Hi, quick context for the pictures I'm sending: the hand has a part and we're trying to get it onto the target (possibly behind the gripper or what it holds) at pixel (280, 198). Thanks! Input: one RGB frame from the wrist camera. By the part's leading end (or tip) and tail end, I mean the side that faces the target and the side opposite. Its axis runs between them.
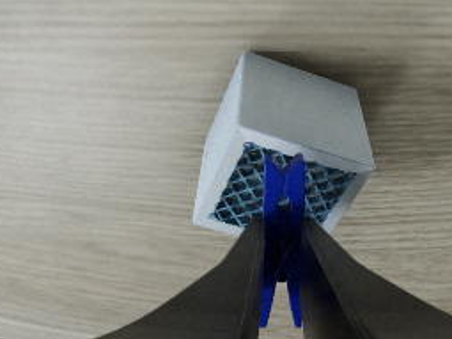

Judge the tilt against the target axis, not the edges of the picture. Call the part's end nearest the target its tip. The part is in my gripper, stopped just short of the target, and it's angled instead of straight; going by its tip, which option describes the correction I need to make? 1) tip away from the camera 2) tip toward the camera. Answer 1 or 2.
2
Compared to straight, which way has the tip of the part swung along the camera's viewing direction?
Away from the camera
